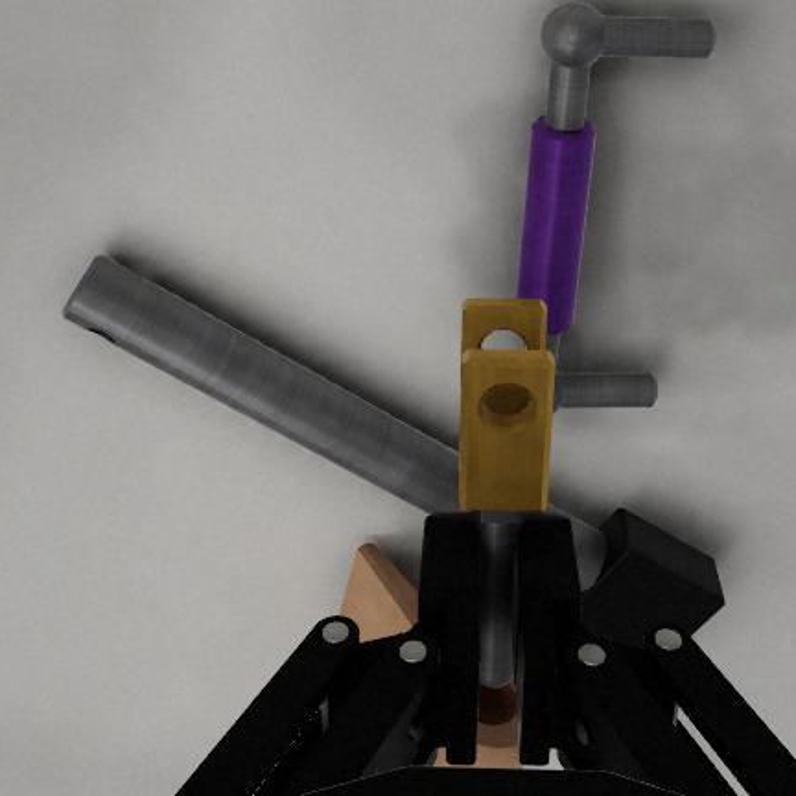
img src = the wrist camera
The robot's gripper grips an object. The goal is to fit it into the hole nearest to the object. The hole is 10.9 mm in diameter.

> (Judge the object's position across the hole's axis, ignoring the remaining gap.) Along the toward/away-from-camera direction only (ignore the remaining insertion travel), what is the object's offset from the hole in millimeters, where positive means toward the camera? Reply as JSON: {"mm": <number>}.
{"mm": 10}
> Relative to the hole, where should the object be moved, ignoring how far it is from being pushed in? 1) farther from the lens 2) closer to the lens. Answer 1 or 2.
1
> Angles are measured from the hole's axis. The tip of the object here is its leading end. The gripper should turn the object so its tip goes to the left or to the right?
So the tip goes to the left.
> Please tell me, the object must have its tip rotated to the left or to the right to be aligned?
To the left.
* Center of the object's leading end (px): (493, 680)
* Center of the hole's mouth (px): (487, 697)
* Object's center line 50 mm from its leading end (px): (503, 407)
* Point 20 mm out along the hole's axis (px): (518, 613)
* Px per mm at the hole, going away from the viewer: 4.6
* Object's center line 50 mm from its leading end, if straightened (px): (586, 431)
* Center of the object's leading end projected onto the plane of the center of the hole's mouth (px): (469, 743)
